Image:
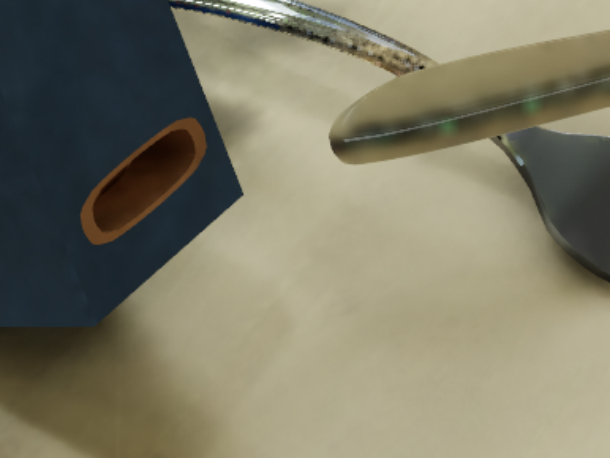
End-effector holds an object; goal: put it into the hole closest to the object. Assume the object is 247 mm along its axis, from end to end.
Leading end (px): (343, 127)
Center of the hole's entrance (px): (144, 180)
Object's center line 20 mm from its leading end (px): (464, 100)
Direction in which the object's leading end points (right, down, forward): [-0.73, 0.20, 0.66]

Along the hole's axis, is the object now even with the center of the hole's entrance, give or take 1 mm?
No
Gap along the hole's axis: 42.8 mm
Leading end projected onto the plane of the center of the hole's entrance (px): (115, 141)
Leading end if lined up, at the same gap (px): (373, 169)

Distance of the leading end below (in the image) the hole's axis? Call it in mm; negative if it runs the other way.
-6.0

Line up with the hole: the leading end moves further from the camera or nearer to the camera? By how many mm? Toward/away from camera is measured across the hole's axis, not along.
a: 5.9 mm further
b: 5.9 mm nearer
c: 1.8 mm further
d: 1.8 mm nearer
a

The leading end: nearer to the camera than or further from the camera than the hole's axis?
Nearer

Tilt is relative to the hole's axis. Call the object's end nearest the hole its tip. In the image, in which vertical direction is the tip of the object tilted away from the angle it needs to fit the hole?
Down

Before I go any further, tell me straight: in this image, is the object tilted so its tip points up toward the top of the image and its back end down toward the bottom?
No

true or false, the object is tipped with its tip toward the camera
true

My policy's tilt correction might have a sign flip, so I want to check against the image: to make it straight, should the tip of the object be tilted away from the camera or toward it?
The tip should be tilted away from the camera.
